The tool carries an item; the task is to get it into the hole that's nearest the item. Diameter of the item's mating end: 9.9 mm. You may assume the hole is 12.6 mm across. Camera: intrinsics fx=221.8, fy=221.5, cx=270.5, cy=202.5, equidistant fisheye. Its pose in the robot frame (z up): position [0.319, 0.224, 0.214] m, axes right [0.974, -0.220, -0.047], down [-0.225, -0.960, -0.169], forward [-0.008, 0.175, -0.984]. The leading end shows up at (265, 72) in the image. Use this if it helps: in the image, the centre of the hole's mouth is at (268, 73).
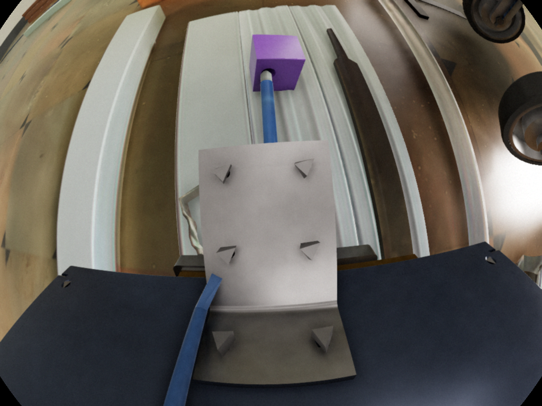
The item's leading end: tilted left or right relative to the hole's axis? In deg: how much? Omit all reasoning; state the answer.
right, 5 degrees
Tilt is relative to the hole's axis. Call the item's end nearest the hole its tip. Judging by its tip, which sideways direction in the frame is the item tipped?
Right
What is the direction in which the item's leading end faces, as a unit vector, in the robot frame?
[0.16, 0.98, 0.06]
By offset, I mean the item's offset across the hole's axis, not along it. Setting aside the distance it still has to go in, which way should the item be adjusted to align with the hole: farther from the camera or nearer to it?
Farther
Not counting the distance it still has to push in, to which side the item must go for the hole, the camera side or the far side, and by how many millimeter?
To the far side, 4.5 mm.
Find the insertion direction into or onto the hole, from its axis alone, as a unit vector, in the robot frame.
[0.07, 1.00, 0.00]
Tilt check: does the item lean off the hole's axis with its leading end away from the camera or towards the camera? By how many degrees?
towards, 3 degrees
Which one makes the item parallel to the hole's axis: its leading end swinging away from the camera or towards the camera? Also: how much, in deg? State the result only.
away, 3 degrees
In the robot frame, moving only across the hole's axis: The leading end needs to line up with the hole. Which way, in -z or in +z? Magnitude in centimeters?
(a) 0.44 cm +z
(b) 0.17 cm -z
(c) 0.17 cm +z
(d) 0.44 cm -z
d
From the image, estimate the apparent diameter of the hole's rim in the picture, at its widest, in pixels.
15 px
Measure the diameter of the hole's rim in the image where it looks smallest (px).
10 px
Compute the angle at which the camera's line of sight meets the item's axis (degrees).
50 degrees
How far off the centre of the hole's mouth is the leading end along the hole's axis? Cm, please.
0.25 cm
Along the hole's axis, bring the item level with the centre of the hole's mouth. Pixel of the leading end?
(265, 70)
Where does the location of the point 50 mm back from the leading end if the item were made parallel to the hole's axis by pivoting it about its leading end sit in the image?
(275, 122)
